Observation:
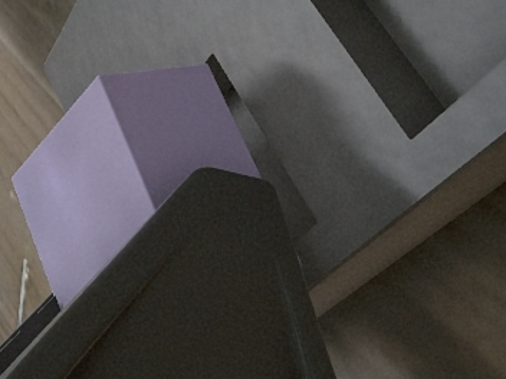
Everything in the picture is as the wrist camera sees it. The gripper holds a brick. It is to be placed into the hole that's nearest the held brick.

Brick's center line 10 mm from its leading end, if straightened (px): [140, 218]

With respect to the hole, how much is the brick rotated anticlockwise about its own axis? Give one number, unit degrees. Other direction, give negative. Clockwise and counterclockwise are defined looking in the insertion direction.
-8

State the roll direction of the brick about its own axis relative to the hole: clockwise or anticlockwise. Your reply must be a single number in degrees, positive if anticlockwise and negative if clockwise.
-8

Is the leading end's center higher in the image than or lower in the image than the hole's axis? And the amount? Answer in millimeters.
Lower, 1.9 mm

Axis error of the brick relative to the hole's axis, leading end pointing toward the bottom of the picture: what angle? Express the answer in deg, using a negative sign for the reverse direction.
0

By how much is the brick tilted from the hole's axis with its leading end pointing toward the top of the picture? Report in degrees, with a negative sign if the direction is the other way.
0
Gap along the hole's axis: 10.2 mm
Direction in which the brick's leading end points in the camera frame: [0.78, -0.13, 0.61]
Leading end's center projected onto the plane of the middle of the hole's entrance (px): [241, 193]

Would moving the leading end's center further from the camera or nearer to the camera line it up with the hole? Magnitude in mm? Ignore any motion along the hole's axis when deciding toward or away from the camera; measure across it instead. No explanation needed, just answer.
Further, 7.0 mm

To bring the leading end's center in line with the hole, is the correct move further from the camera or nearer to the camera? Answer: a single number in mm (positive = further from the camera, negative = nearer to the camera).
+7.0
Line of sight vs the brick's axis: 51°
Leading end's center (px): [193, 205]
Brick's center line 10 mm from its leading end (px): [141, 218]
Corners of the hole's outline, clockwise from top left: [212, 52], [318, 221], [210, 315], [130, 163]
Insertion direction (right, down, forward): [0.78, -0.13, 0.61]
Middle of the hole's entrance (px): [211, 188]
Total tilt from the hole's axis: 0°
